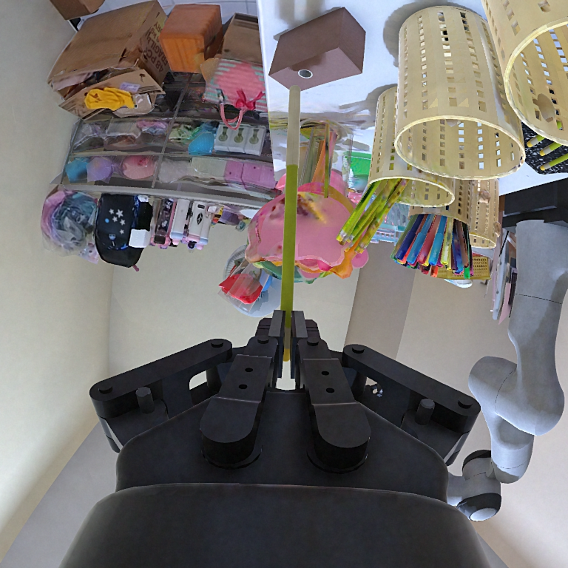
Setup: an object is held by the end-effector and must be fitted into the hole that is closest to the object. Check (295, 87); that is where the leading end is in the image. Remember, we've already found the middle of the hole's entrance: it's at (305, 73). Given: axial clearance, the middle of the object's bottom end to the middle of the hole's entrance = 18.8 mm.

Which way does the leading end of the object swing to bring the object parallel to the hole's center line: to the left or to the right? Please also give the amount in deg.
7° right
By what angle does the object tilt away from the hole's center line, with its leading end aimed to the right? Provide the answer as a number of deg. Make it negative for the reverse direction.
-7
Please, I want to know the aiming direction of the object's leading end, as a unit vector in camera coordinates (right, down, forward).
[0.04, -1.00, 0.00]
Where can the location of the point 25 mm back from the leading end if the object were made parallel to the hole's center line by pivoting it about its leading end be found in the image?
(288, 116)
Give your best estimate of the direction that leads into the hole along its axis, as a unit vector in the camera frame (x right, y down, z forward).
[0.18, -0.98, -0.08]
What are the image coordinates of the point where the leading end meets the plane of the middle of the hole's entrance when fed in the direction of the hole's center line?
(299, 68)
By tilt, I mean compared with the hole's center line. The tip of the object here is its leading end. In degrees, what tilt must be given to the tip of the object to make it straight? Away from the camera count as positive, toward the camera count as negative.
-5°
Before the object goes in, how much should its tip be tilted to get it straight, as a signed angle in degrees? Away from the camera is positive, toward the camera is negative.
-5°
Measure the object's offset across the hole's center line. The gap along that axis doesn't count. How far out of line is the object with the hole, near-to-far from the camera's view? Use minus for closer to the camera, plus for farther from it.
-5.6 mm
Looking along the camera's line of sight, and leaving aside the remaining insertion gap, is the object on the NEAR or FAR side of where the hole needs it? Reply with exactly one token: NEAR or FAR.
NEAR
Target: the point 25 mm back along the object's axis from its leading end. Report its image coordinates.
(294, 115)
